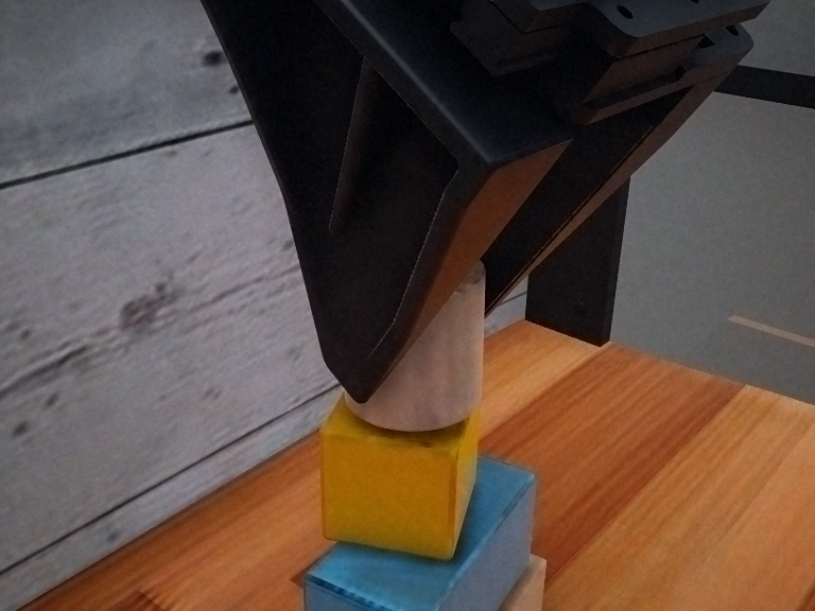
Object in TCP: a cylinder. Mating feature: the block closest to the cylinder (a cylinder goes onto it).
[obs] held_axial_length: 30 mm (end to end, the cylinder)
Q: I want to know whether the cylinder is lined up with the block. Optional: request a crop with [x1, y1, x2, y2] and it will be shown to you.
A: [170, 210, 540, 580]
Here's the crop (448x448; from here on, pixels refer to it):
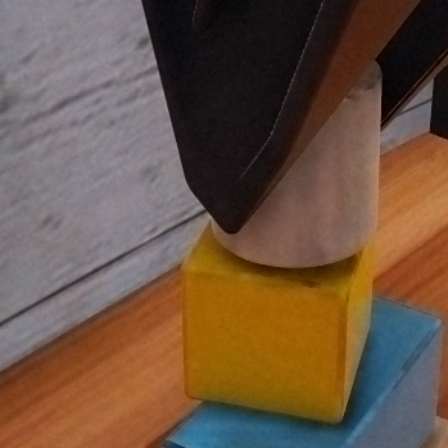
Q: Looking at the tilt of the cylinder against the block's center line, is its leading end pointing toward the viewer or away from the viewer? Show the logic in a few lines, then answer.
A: If it were straight, the cylinder would be seen about 58° from end-on
It's seen about 60° from end-on
Its rear end leans 60 - 58 = 2° away from the viewer, so its leading end points toward the viewer
Final answer: toward
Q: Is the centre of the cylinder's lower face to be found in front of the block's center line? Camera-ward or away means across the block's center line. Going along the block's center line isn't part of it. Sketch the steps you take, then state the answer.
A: Leading end at (294, 225), block at (283, 231)
Gap along the axis ≈ 2.1 mm
Pushed straight on, it lands at (294, 236)
Its miss has a component of 3.9 px toward the viewer
Scale that way ≈ 3.02 px/mm
Offset = 3.9 / 3.02 = 1.3 mm
Final answer: yes
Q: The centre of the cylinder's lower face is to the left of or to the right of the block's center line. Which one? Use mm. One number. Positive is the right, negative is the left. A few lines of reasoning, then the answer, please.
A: Leading end at (294, 225), block at (283, 231)
Gap along the axis ≈ 2.1 mm
Pushed straight on, it lands at (294, 236)
Its miss has a component of 11.0 px to the right
Scale that way ≈ 5.62 px/mm
Offset = 11.0 / 5.62 = 2.0 mm
Final answer: 2.0
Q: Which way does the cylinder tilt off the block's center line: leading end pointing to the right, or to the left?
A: right
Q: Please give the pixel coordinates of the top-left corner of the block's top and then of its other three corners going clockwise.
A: (228, 181), (378, 201), (347, 291), (178, 265)
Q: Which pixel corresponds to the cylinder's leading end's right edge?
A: (376, 225)
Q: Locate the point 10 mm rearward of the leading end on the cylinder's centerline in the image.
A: (294, 175)
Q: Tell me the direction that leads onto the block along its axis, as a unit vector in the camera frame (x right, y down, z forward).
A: [-0.02, 0.90, 0.44]
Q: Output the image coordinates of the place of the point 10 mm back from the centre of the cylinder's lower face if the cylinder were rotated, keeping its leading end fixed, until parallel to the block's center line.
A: (295, 176)
